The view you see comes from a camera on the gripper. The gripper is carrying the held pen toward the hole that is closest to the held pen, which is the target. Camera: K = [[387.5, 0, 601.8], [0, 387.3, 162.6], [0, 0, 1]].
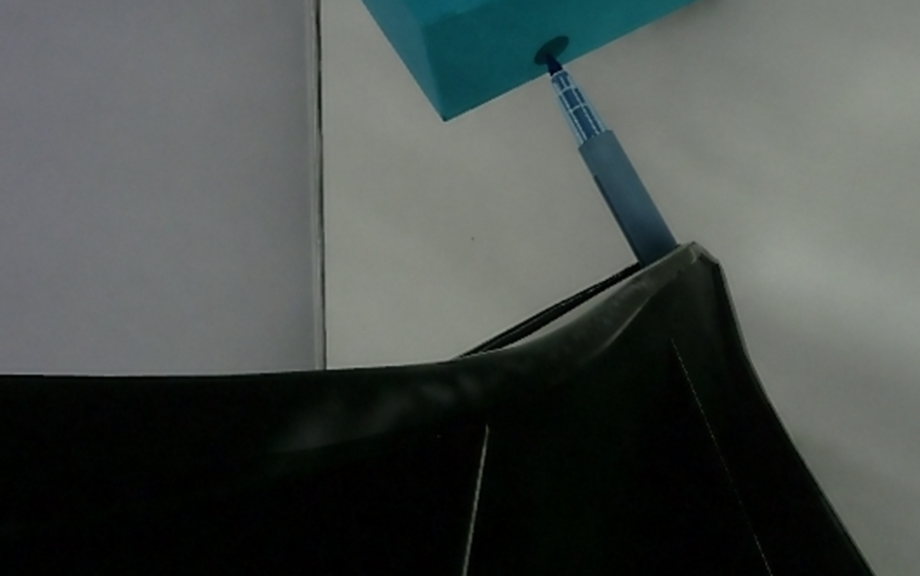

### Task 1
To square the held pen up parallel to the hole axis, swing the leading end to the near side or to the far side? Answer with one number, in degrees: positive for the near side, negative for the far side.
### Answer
-1
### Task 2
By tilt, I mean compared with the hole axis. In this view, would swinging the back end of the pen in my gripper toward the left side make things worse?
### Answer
Yes
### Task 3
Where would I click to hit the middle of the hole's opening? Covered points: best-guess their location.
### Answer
(551, 50)
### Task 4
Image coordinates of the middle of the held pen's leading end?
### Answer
(548, 56)
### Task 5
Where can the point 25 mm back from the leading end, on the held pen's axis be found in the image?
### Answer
(591, 133)
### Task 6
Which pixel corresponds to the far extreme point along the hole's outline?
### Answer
(556, 57)
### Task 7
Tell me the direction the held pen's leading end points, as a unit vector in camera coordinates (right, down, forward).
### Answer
[-0.49, -0.87, 0.11]
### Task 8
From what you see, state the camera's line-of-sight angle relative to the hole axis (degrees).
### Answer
66°
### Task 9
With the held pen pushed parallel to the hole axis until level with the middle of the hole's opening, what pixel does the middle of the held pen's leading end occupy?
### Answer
(547, 55)
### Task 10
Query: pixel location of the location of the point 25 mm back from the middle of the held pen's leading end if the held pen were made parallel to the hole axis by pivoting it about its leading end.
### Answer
(600, 127)
